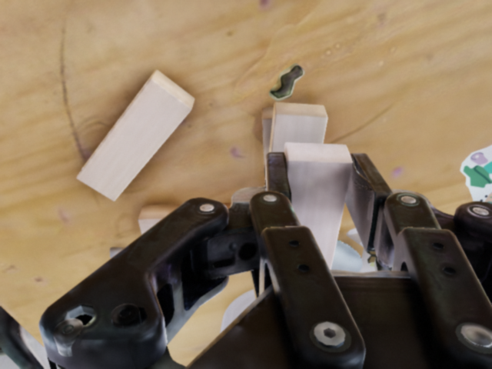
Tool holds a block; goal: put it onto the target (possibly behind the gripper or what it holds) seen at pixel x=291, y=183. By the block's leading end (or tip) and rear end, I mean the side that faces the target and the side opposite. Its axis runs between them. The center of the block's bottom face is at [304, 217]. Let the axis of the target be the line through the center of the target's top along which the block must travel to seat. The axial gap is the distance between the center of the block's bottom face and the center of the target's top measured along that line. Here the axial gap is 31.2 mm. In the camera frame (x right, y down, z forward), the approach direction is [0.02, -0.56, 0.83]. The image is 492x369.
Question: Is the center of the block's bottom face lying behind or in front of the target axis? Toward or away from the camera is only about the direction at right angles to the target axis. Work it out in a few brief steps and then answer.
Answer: Leading end at [304, 217], target at [291, 183]
Gap along the axis ≈ 31.2 mm
Pushed straight on, it lands at [298, 179]
Its miss has a component of 3.6 px toward the viewer
Scale that way ≈ 1.64 px/mm
Offset = 3.6 / 1.64 = 2.2 mm
Answer: In front
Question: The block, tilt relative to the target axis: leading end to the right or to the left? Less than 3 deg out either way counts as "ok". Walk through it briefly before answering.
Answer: Leading end at [304, 217]
10 mm back along its center line: [307, 232]
If it were straight, that would be at [306, 232]
The difference has a component of 0.3 px to the right
At about 2.37 px/mm, that's 0.3 / 2.37 = 0.1 mm
Its rear end leans asin(0.1 / 10) = 1° that way, so its leading end points to the left
Answer: ok
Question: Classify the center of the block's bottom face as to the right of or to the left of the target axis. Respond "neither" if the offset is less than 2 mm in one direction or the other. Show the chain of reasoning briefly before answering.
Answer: Leading end at [304, 217], target at [291, 183]
Gap along the axis ≈ 31.2 mm
Pushed straight on, it lands at [298, 179]
Its miss has a component of 7.6 px to the right
Scale that way ≈ 1.98 px/mm
Offset = 7.6 / 1.98 = 3.8 mm
Answer: Right
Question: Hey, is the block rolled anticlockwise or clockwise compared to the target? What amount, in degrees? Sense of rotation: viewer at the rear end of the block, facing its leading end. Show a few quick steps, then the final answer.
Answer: Across its leading end, its midline runs from [277, 216] to [332, 218]
Matched to the target, that would run from [277, 216] to [331, 219]
So it's rolled about 1° anticlockwise
Answer: Anticlockwise, 1 deg
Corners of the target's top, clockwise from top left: [274, 113], [329, 116], [305, 241], [261, 238]
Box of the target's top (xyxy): [261, 113, 329, 241]
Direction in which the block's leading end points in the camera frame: [0.01, -0.56, 0.83]
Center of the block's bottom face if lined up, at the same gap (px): [296, 222]
